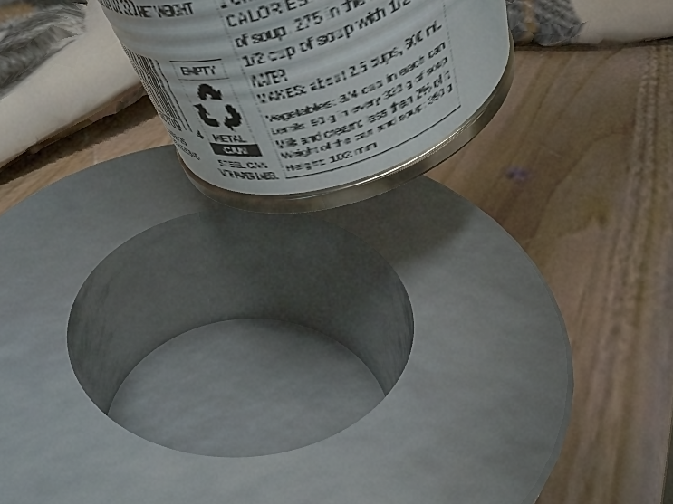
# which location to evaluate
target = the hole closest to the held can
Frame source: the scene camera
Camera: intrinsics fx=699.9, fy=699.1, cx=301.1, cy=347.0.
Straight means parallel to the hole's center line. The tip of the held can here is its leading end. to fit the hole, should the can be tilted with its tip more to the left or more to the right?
left
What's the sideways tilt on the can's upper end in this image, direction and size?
Left, 18.9°
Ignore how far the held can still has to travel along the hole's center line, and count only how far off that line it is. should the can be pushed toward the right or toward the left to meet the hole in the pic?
toward the left
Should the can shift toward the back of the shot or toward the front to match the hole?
Toward the front
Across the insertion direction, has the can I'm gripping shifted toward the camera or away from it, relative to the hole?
It has shifted away from the camera.
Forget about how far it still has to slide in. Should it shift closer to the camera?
Yes
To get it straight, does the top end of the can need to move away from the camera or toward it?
Away
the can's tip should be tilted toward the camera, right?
yes
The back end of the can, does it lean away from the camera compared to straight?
No
